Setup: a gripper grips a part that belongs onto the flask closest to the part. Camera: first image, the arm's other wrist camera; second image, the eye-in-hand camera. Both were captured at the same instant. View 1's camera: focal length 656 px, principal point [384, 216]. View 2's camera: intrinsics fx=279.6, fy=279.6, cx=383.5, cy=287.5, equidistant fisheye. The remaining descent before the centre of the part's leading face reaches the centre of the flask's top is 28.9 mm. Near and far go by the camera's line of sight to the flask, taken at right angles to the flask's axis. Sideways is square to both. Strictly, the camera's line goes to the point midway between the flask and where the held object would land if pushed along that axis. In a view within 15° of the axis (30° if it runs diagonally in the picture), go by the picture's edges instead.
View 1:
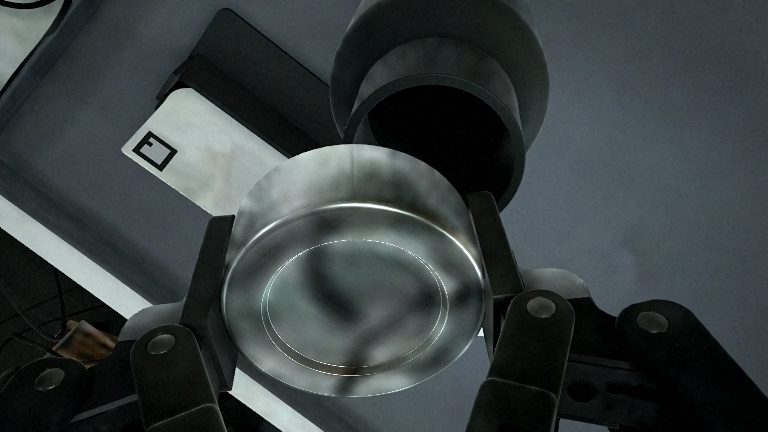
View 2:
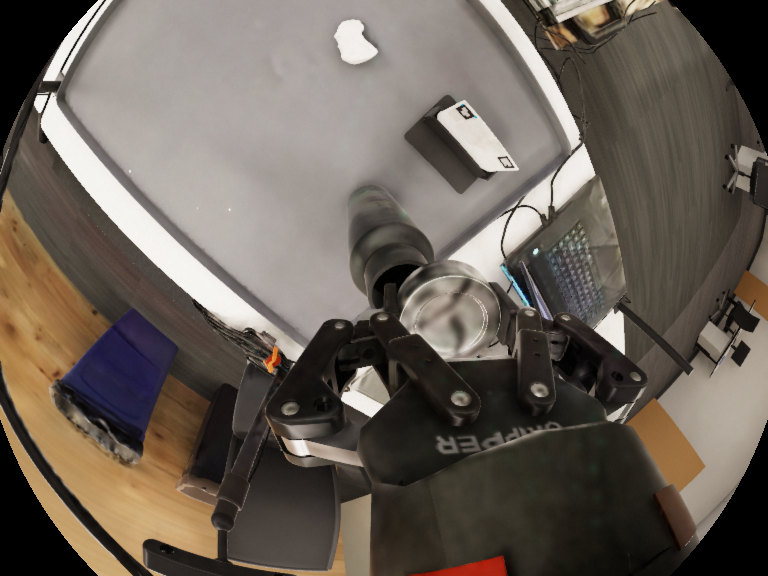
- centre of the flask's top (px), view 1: [431, 162]
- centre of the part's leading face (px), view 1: [353, 247]
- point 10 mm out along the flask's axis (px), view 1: [430, 180]
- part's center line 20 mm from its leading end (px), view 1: [354, 305]
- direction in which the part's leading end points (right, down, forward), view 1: [-0.05, -0.58, 0.81]
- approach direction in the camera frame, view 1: [0.11, -0.53, 0.84]
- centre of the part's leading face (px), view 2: [443, 305]
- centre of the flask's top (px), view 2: [404, 293]
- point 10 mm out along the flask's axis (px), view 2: [407, 301]
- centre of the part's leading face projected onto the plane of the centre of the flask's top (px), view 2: [430, 282]
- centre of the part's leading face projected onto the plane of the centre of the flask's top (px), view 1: [368, 187]
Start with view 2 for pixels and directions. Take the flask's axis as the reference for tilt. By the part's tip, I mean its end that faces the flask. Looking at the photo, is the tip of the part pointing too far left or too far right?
It's pointing too far right.
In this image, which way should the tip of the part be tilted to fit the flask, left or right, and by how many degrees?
Left, 6.0 degrees
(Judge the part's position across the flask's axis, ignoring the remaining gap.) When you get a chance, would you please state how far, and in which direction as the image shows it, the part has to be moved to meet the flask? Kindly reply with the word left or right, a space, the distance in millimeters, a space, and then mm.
left 19.2 mm
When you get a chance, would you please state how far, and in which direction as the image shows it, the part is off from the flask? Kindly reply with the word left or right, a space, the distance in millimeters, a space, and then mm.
right 19.2 mm
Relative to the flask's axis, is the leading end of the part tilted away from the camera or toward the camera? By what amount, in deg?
away, 7.5°
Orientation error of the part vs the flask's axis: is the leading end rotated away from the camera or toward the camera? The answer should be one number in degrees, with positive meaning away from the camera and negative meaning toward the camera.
7.5
